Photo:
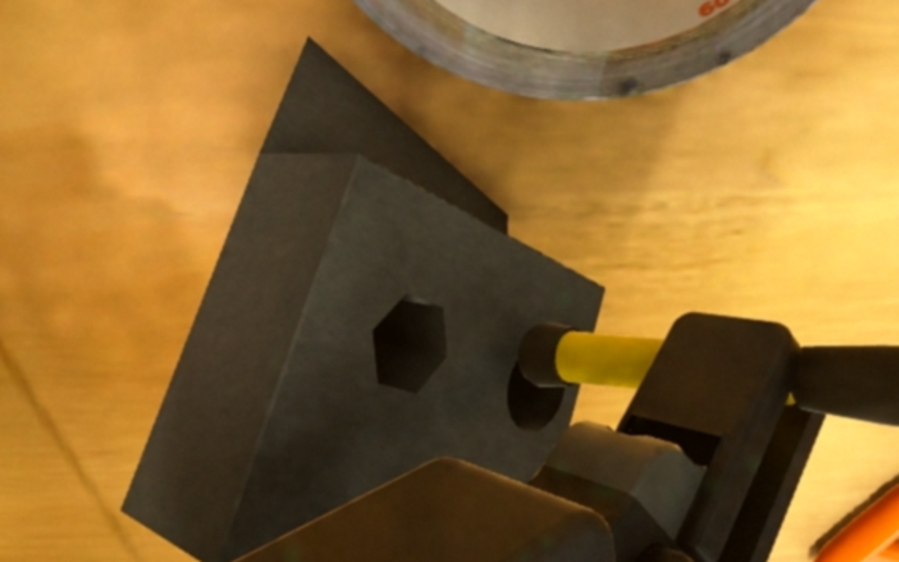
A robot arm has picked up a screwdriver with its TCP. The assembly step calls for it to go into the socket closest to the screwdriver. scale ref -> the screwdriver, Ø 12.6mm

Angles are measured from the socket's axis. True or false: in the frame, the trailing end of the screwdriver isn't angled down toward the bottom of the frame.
True
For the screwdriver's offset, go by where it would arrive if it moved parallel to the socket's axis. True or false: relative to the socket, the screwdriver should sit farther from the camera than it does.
True
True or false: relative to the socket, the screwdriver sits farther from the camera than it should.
False
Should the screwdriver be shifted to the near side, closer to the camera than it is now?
No
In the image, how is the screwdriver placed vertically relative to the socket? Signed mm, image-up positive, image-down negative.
+6.5 mm
